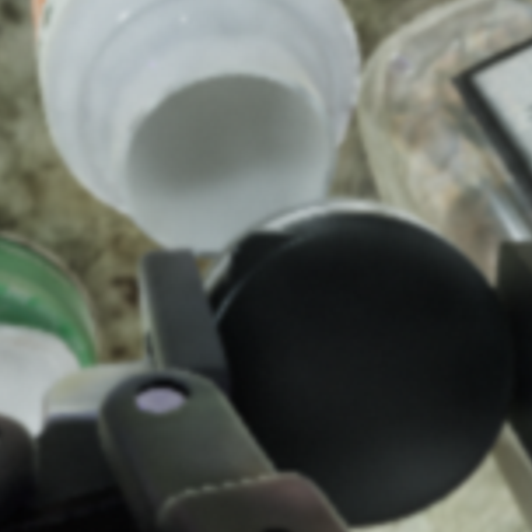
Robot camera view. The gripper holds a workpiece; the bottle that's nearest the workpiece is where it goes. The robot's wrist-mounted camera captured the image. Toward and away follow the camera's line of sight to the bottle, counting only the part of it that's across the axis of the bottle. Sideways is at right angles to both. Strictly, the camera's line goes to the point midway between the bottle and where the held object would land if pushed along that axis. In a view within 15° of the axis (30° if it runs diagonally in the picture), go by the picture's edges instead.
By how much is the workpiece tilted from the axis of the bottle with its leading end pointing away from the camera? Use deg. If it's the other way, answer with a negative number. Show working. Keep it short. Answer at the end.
If it were straight, the workpiece would be seen about 41° from end-on
It's seen about 18° from end-on
Its tail end leans 41 - 18 = 23° nearer to the camera, so its leading end points further from the camera
Final answer: +23
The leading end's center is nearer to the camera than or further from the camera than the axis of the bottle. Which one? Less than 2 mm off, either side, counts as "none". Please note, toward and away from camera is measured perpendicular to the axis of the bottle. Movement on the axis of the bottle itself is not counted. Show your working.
Leading end at (334, 346), bottle at (227, 166)
Gap along the axis ≈ 24.1 mm
Pushed straight on, it lands at (296, 243)
Its miss has a component of 95.4 px further from the camera
Scale that way ≈ 5.69 px/mm
Offset = 95.4 / 5.69 = 16.8 mm
Final answer: Further
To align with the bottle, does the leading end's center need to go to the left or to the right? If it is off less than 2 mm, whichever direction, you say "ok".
Left
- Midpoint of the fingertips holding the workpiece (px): (337, 318)
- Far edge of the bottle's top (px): (258, 252)
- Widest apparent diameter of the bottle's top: 224 px
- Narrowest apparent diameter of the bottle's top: 186 px
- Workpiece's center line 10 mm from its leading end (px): (348, 367)
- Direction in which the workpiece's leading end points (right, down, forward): [0.02, -0.16, 0.99]
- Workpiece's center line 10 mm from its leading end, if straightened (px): (353, 396)
